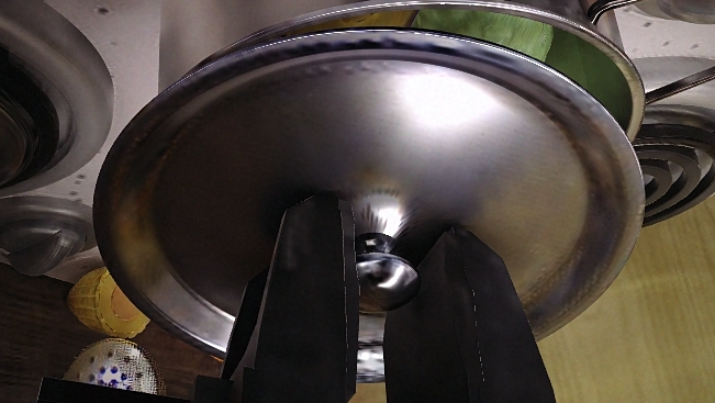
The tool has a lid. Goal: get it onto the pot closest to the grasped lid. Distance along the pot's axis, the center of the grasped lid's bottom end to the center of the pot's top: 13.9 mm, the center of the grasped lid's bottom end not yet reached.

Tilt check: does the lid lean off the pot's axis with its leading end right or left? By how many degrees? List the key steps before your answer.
Leading end at [372, 226]
10 mm back along its center line: [374, 269]
If it were straight, that would be at [376, 276]
The difference has a component of 1.7 px left
At about 5.58 px/mm, that's 1.7 / 5.58 = 0.3 mm
Its tail end leans asin(0.3 / 10) = 2° that way, so its leading end points right
=> right, 2°
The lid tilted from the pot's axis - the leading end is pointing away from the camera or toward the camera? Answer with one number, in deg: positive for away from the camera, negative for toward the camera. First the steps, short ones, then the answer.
If it were straight, the lid would be seen about 67° from end-on
It's seen about 50° from end-on
Its tail end leans 67 - 50 = 17° toward the camera, so its leading end points away from the camera
=> 17
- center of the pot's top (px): [398, 157]
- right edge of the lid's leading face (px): [600, 208]
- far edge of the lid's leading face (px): [385, 346]
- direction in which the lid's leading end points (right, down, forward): [-0.05, -0.77, 0.63]
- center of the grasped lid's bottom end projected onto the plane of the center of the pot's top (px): [365, 159]
